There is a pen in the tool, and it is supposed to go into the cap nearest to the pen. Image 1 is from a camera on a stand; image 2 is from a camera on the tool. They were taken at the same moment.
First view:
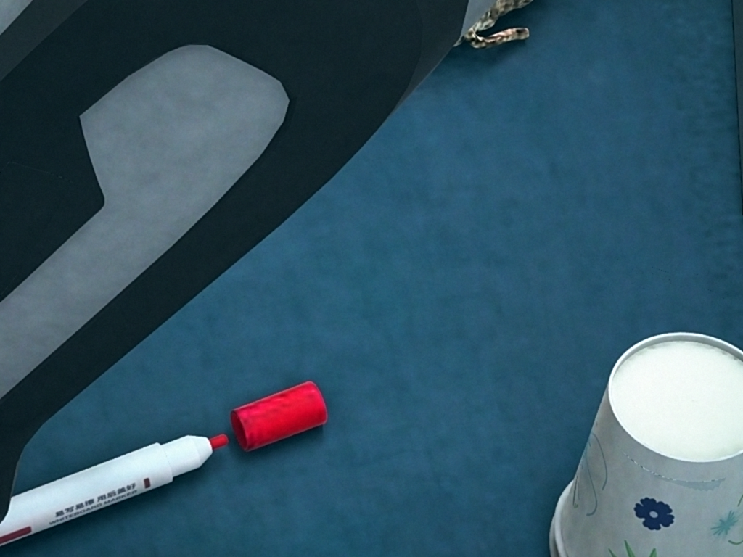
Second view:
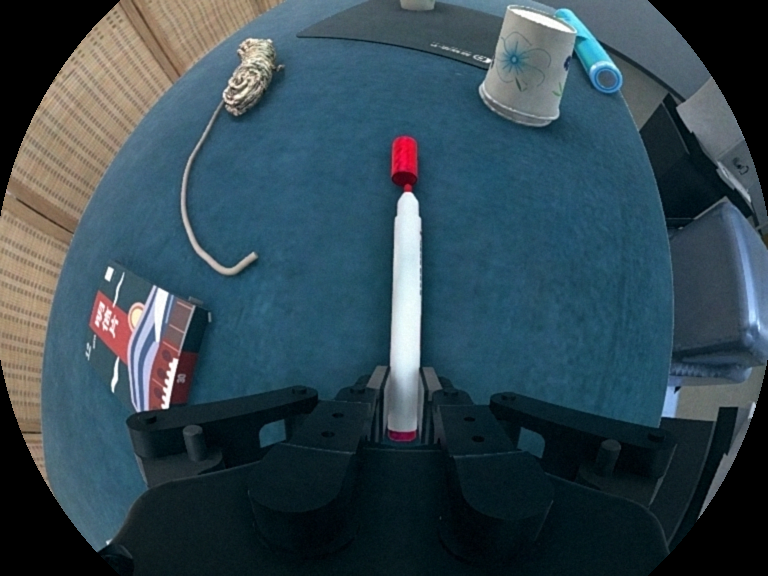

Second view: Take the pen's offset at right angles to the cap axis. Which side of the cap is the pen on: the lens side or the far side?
the lens side
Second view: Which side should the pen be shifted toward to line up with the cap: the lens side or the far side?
the far side
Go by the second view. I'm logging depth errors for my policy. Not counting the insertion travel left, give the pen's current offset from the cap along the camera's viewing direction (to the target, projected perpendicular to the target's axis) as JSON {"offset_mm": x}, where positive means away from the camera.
{"offset_mm": -1.6}
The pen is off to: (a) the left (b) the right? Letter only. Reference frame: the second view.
b
